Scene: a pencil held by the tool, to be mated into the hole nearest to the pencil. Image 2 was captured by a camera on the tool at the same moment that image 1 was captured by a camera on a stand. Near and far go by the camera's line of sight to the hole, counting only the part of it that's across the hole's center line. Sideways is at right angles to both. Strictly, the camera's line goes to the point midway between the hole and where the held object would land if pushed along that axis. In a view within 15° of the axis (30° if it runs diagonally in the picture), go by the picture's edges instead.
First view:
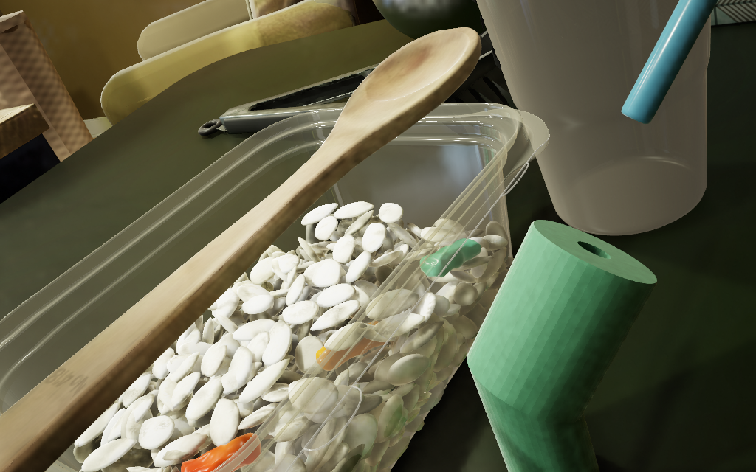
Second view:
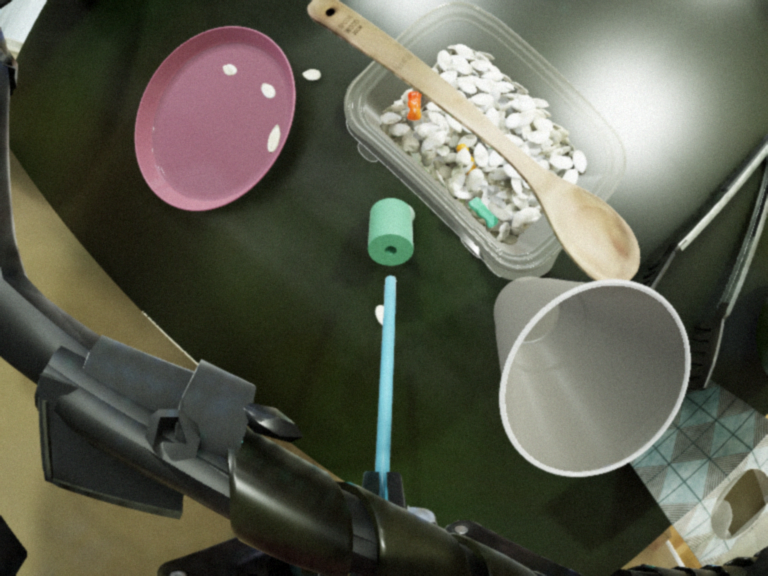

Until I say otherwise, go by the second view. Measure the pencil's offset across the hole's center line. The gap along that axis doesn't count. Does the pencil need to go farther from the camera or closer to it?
Farther from the camera, by 6.1 mm.

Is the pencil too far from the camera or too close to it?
Too close to the camera, by 6.1 mm.

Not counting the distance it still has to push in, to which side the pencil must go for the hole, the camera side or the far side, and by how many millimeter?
To the far side, 6.1 mm.
